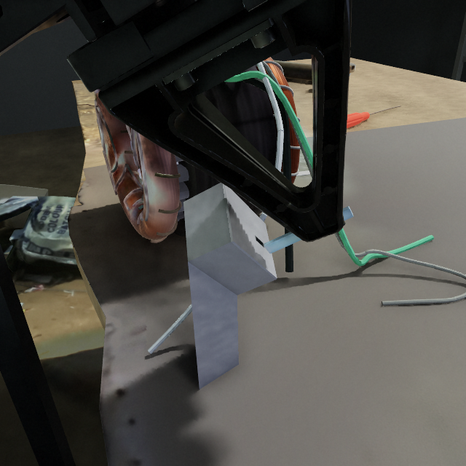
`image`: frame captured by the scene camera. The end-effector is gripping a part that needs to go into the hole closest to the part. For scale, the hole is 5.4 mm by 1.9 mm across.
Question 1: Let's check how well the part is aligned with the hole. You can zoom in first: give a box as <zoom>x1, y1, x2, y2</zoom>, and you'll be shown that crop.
<zoom>240, 220, 340, 320</zoom>
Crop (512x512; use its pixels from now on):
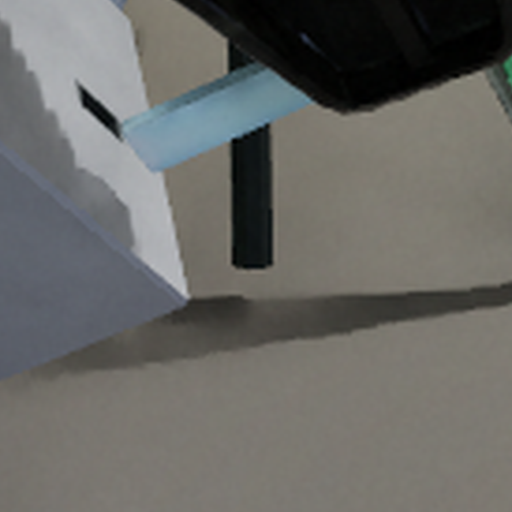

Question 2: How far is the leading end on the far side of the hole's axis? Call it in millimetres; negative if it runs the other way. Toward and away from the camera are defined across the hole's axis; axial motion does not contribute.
-4.4

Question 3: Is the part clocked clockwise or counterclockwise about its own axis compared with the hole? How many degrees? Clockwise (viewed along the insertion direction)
Clockwise, 10.6°
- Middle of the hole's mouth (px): (99, 112)
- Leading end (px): (134, 149)
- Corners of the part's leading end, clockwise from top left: (116, 122), (151, 162), (152, 175), (118, 135)
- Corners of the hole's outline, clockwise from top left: (79, 84), (115, 118), (119, 139), (83, 105)
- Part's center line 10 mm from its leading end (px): (266, 91)
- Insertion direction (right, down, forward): [-0.85, 0.39, 0.36]
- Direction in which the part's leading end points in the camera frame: [-0.84, 0.40, 0.36]
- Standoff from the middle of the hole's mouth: 2.7 mm
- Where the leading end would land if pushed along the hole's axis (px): (100, 164)
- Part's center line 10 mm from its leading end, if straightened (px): (266, 91)
